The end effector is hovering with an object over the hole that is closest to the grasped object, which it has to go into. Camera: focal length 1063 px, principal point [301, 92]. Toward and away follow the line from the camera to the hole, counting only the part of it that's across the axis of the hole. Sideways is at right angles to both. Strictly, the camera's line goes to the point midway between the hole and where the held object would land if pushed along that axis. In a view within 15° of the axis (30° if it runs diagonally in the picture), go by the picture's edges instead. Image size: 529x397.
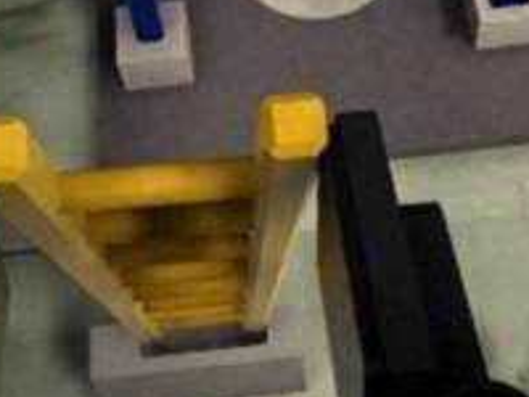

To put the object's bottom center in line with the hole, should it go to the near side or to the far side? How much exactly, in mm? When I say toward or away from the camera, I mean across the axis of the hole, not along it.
near side, 2.9 mm
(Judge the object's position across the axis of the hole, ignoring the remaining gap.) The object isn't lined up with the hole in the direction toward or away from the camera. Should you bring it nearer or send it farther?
Nearer
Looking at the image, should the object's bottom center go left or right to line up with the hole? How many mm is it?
left, 1.1 mm
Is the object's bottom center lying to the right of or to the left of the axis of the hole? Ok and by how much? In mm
right, 1.1 mm
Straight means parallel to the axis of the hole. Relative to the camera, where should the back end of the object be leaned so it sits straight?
Away from the camera
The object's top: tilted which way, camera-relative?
Toward the camera.
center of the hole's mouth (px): [203, 337]
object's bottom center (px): [202, 325]
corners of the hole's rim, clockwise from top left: [138, 331], [266, 317], [268, 343], [139, 358]
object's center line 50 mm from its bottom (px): [197, 310]
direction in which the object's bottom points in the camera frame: [-0.06, 0.30, 0.95]
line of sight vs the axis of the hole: 20 deg
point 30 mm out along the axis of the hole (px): [192, 307]
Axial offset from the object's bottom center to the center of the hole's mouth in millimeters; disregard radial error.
Unclear at this size: about 0 to 31 mm. A closer look would settle it.
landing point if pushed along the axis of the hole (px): [203, 329]
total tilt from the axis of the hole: 16 deg
